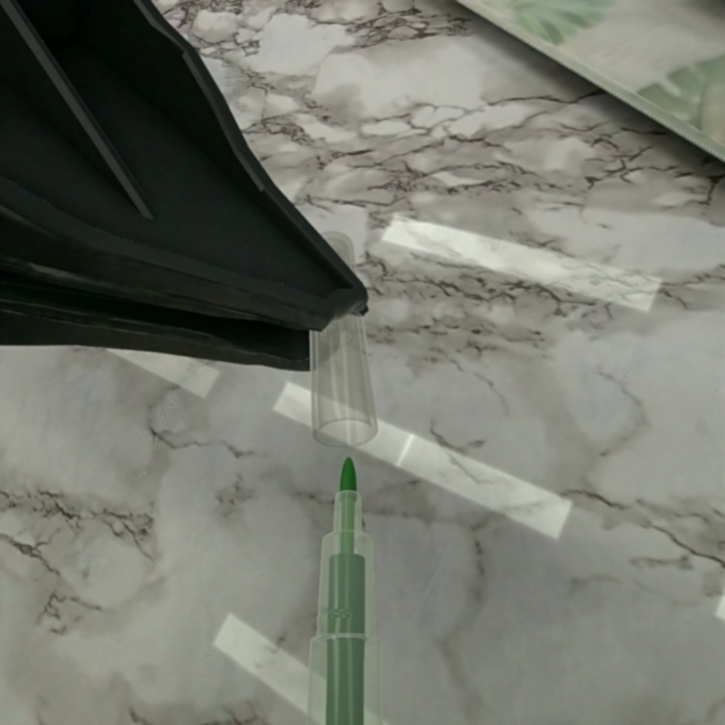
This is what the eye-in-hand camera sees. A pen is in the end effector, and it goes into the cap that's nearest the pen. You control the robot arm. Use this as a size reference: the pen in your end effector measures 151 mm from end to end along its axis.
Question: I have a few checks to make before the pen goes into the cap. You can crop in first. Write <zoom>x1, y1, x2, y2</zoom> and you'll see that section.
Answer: <zoom>210, 390, 450, 630</zoom>
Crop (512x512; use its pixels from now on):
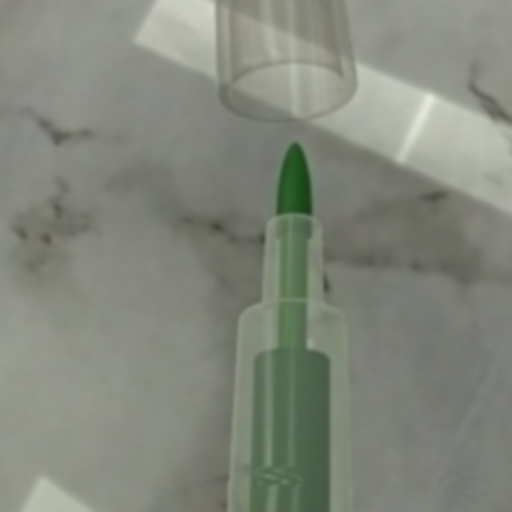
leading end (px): (295, 142)
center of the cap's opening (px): (287, 92)
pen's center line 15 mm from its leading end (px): (292, 344)
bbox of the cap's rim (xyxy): [230, 64, 344, 118]
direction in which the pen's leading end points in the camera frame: [0.00, -0.84, 0.54]
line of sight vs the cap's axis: 62.4°
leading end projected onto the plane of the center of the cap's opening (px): (292, 106)
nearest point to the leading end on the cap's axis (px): (290, 129)
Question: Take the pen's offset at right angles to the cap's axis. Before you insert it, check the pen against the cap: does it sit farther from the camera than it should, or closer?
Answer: Farther
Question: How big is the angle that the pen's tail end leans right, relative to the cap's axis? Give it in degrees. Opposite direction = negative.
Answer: -5.2
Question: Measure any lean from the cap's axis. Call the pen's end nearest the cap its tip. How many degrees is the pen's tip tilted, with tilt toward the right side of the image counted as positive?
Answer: 5.2°
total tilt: 5.2°
